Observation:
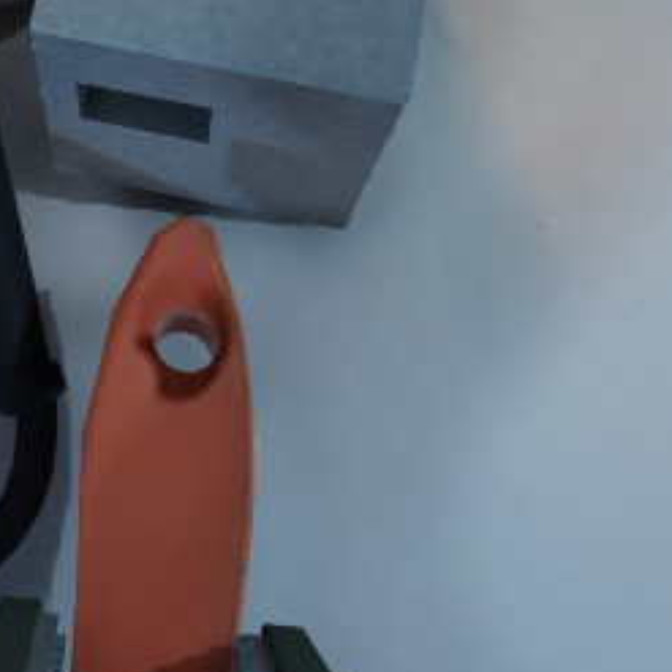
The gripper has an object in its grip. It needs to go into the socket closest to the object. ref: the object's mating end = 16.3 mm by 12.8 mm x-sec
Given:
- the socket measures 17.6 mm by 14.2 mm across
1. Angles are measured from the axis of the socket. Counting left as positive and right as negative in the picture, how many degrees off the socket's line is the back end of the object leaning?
-4°
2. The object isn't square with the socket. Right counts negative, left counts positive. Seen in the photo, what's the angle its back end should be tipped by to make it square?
4°
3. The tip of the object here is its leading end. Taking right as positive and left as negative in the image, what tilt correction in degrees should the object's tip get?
4°
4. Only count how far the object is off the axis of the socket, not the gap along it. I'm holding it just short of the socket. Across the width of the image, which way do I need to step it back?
To the left.
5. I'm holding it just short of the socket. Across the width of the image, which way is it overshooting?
To the right.
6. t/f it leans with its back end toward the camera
true
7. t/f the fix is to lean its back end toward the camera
false
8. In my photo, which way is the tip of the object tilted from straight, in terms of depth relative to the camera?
Away from the camera
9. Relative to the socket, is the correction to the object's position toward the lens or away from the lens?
Away from the lens
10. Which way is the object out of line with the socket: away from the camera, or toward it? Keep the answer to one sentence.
It is out of line toward the camera.
